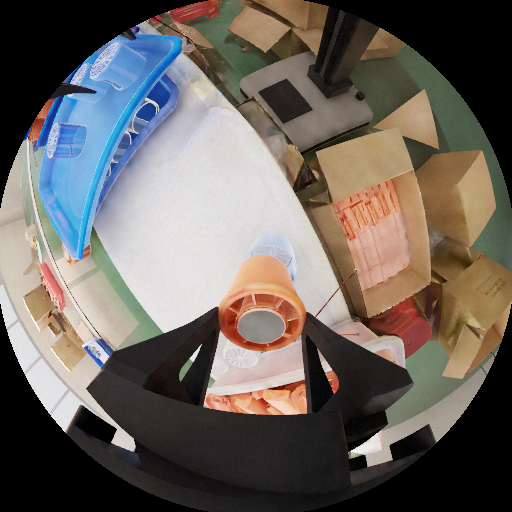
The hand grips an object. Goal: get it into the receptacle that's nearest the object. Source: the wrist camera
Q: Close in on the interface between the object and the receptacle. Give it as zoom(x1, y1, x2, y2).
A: zoom(190, 200, 340, 350)
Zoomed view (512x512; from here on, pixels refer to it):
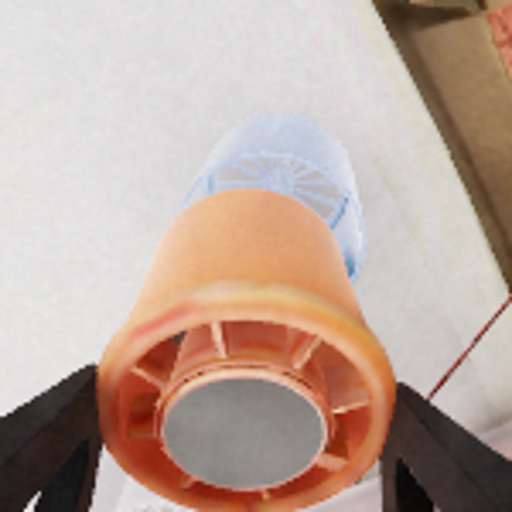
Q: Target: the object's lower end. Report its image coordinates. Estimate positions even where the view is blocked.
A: [247, 275]
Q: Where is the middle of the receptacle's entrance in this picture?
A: [268, 244]
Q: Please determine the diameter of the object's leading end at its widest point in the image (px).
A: 189 px
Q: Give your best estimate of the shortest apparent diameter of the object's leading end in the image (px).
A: 163 px
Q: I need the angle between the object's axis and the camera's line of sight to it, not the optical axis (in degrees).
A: 30°
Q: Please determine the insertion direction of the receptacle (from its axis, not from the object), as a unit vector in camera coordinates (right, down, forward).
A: [0.14, -0.35, 0.93]
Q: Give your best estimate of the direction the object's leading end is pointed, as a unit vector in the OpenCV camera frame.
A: [0.04, -0.38, 0.93]
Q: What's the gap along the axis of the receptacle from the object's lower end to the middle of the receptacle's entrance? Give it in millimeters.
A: 19.8 mm
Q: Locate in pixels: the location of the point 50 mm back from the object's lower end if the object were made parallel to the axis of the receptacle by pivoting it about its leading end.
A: [219, 398]
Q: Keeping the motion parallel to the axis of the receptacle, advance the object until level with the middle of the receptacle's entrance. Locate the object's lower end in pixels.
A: [255, 243]
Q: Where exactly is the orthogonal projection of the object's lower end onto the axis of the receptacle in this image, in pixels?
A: [263, 277]
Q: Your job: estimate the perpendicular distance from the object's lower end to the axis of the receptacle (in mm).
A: 4.0 mm
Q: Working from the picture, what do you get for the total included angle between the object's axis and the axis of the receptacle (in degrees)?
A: 6°
